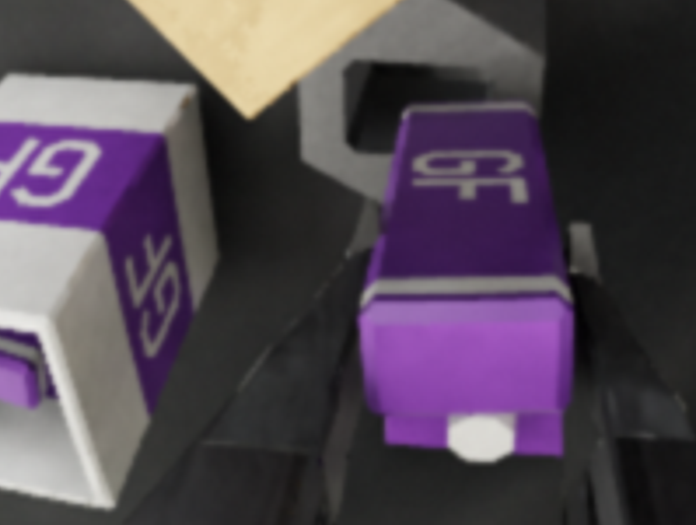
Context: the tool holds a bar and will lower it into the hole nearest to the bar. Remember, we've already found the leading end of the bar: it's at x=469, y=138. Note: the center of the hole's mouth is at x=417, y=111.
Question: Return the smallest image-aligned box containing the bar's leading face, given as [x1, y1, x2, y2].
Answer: [403, 96, 534, 178]

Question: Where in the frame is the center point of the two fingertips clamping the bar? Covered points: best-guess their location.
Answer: x=467, y=304

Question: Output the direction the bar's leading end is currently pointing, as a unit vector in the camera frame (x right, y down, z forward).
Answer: [0.01, -0.35, 0.94]

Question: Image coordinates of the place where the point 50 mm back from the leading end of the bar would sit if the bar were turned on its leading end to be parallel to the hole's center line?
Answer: x=440, y=366

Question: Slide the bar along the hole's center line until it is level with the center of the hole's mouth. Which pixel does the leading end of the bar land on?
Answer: x=473, y=112

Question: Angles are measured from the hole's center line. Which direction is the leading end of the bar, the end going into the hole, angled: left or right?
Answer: left

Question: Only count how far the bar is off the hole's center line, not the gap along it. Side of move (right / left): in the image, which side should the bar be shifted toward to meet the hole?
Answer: Left

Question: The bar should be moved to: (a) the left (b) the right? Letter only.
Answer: a

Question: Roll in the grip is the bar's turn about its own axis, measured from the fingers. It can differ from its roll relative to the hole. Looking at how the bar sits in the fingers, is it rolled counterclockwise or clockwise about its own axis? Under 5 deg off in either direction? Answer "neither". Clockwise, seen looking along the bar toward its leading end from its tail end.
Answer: Counterclockwise

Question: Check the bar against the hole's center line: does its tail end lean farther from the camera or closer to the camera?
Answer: Closer

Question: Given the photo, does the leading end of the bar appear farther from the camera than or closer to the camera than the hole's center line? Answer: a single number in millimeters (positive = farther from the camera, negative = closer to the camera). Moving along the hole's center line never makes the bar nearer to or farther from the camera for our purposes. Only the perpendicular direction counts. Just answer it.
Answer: -1.8

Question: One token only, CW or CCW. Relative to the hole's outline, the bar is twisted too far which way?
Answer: CCW

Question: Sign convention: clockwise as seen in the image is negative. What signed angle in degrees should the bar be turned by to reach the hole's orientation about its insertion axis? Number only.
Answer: -4.5
